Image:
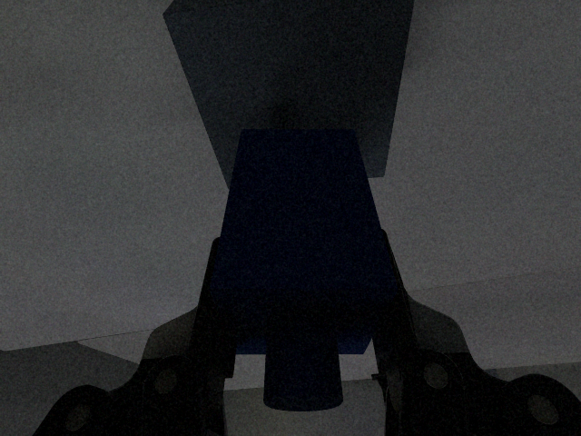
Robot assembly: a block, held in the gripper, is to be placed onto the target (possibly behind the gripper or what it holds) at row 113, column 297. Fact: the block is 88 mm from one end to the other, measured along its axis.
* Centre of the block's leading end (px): (296, 173)
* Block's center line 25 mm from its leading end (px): (298, 214)
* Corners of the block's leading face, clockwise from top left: (240, 128), (355, 128), (340, 208), (251, 208)
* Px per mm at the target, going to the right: 2.2
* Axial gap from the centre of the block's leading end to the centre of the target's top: 25.4 mm
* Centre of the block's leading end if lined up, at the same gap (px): (298, 147)
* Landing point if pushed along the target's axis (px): (296, 139)
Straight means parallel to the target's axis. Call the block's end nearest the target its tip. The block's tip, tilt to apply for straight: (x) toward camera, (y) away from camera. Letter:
x
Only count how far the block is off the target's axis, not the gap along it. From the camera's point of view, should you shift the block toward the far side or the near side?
The near side
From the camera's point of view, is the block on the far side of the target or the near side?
The far side
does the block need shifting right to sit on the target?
yes
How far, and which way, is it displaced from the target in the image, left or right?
1.0 mm left
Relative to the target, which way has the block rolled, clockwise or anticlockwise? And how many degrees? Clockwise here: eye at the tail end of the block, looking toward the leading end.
6.5 degrees clockwise
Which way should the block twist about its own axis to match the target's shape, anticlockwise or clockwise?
Anticlockwise
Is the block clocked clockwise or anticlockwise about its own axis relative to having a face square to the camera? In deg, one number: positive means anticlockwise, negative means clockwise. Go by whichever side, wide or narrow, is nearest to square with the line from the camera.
-2.4
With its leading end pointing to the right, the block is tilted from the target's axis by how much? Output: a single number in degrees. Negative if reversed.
-0.2
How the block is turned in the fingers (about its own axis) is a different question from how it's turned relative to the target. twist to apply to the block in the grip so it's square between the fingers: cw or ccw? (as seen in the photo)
ccw
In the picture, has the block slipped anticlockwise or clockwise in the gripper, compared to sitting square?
clockwise
